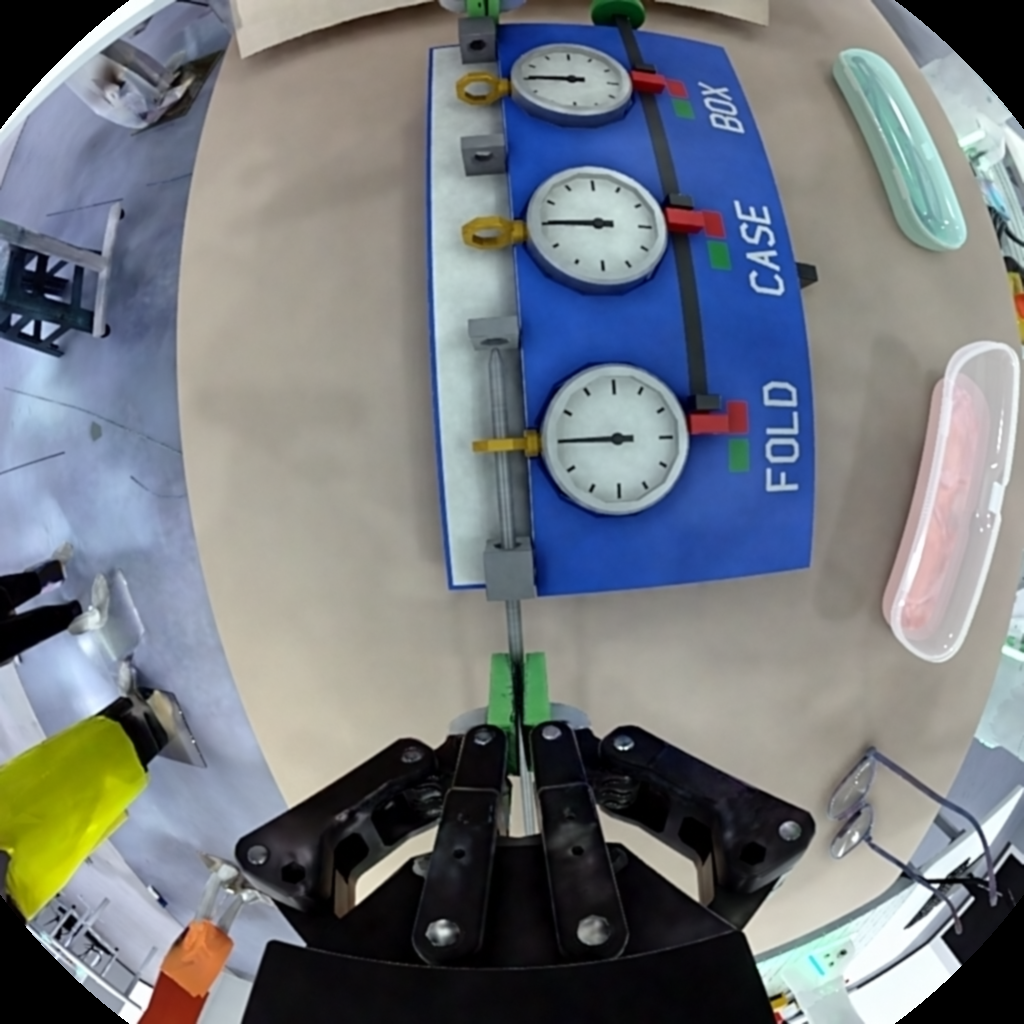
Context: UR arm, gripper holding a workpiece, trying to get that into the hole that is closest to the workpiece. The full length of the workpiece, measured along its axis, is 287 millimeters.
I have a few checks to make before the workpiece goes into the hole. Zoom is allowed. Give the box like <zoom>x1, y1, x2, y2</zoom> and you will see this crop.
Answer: <zoom>440, 300, 560, 420</zoom>
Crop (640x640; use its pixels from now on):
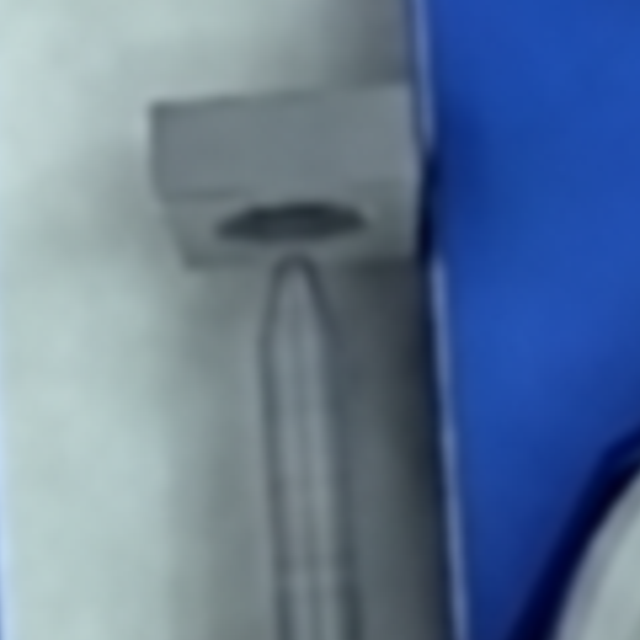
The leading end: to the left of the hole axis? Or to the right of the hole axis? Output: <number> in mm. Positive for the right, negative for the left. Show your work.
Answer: Leading end at [293, 257], hole at [292, 221]
Gap along the axis ≈ 2.8 mm
Pushed straight in, it lands at [291, 211]
Its miss has a component of 0.6 px to the left
Scale that way ≈ 17.13 px/mm
Offset = 0.6 / 17.13 = 0.0 mm
Answer: 0.0
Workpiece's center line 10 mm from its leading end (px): [305, 424]
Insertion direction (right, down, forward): [-0.06, -0.98, -0.17]
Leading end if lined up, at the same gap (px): [295, 265]
